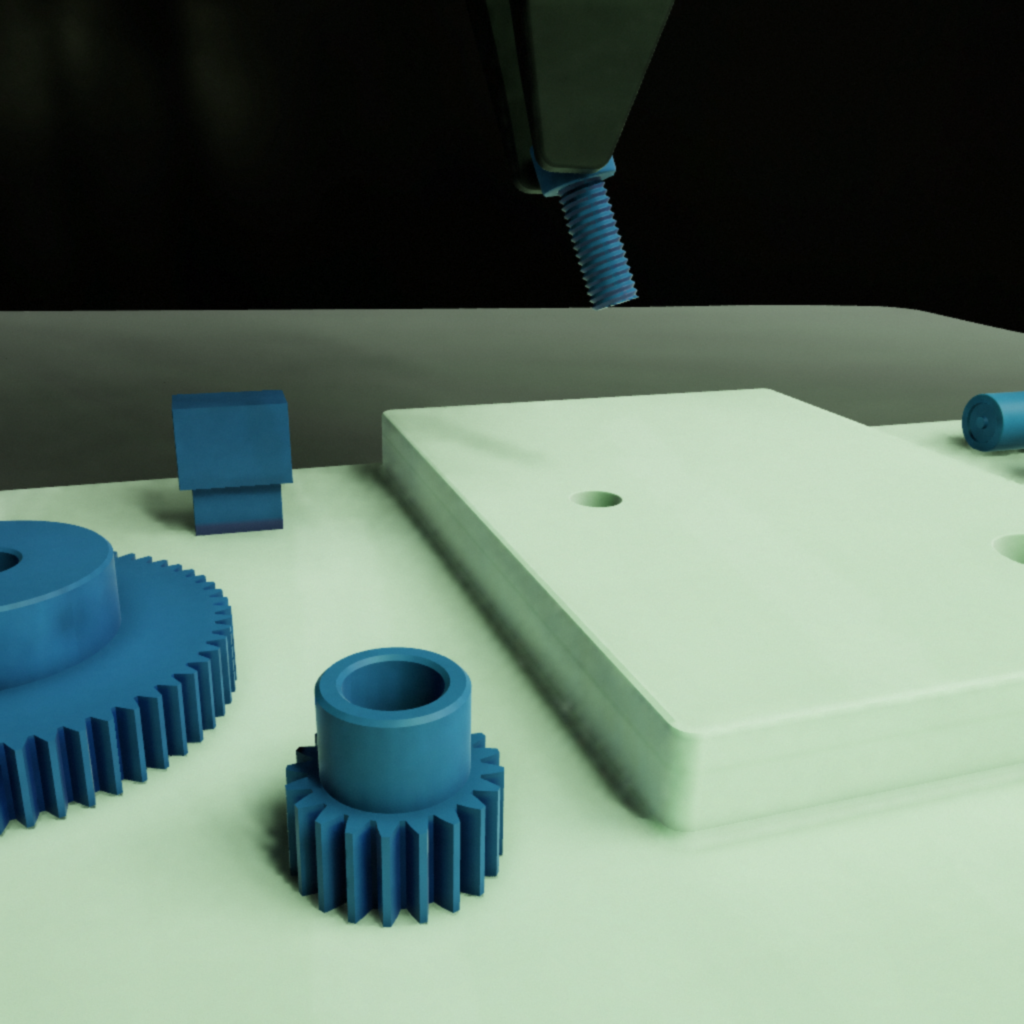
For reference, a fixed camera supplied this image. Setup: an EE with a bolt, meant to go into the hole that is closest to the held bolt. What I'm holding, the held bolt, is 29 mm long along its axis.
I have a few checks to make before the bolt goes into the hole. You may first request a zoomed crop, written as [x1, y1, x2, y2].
[360, 80, 910, 630]
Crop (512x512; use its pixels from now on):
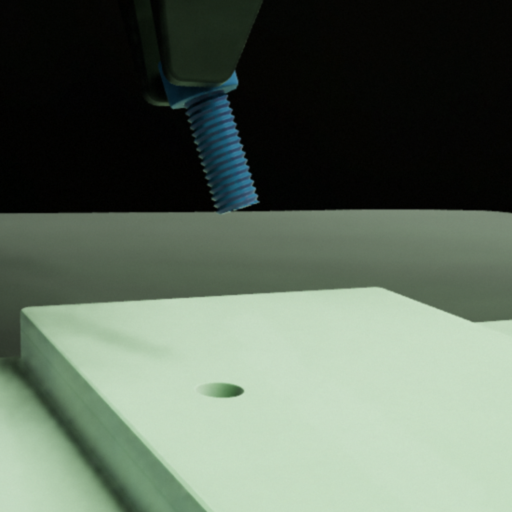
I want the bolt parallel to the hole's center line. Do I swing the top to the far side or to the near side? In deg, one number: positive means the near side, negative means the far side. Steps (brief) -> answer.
If it were straight, the bolt would be seen about 83° from end-on
It's seen about 90° from end-on
Its top leans 90 - 83 = 7° to the far side, so its bottom points to the near side
=> 7
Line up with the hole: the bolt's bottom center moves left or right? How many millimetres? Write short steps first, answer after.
Bottom at (238, 209), hole at (219, 389)
Gap along the axis ≈ 33.5 mm
Pushed straight in, it lands at (228, 385)
Its miss has a component of 9.2 px right
Scale that way ≈ 5.25 px/mm
Offset = 9.2 / 5.25 = 1.8 mm
=> Left, 1.8 mm
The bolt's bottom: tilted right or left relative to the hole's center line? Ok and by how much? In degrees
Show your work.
Bottom at (238, 209)
20 mm back along its center line: (206, 99)
If it were straight, that would be at (244, 92)
The difference has a component of 38.2 px left
At about 5.71 px/mm, that's 38.2 / 5.71 = 6.7 mm
Its top leans asin(6.7 / 20) = 20° that way, so its bottom points right
=> Right, 20 degrees
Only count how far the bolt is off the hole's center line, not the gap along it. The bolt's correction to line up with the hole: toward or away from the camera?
Toward
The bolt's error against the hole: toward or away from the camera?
Away
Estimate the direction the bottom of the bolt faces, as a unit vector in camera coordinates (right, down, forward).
[0.30, 0.94, 0.15]
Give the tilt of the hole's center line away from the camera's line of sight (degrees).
72 degrees
